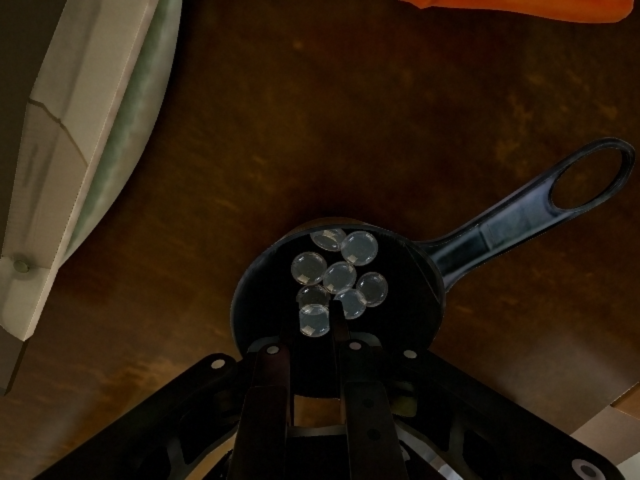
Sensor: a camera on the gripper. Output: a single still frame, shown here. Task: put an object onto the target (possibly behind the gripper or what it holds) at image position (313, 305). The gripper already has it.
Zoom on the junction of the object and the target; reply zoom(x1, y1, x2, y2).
zoom(280, 250, 380, 350)
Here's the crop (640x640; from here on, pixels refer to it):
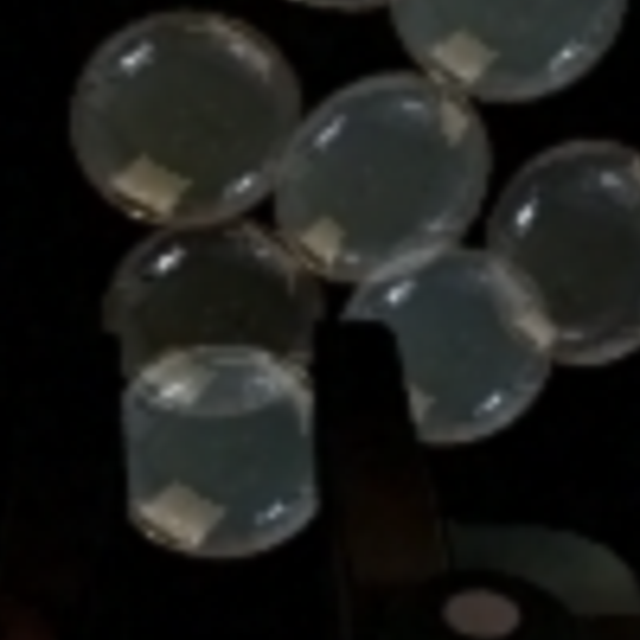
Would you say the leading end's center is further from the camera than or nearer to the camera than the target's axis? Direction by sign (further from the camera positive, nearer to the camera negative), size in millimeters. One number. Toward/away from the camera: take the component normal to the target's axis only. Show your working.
Leading end at (221, 425), target at (216, 355)
Gap along the axis ≈ 3.0 mm
Pushed straight on, it lands at (220, 403)
Its miss has a component of 48.0 px further from the camera
Scale that way ≈ 9.94 px/mm
Offset = 48.0 / 9.94 = 4.8 mm
Answer: 4.8
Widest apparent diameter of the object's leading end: 216 px
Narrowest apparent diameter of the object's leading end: 179 px
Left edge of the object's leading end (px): (113, 430)
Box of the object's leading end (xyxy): [113, 333, 328, 513]
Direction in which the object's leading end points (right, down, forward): [-0.03, -0.36, 0.93]
